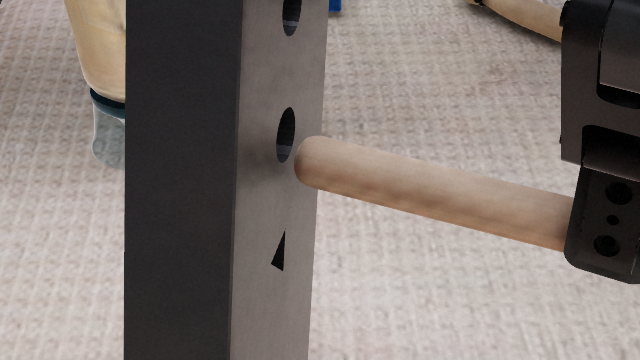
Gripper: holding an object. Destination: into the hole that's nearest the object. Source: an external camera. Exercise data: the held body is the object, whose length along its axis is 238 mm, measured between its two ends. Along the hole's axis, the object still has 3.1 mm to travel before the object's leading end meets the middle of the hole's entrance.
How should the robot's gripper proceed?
Tilt the object's rear end 5° toward the top of the picture and 5° away from the viewer, pivoting on its leading end. Move the object 5.7 mm toward the top of the picture and 6.5 mm toward the viewer. Then slide it straight in.
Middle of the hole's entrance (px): (285, 135)
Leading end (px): (299, 157)
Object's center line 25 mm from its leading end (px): (380, 177)
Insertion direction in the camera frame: [-0.95, -0.14, 0.27]
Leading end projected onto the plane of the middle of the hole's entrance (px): (289, 155)
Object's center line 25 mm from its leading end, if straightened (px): (384, 169)
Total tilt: 7°
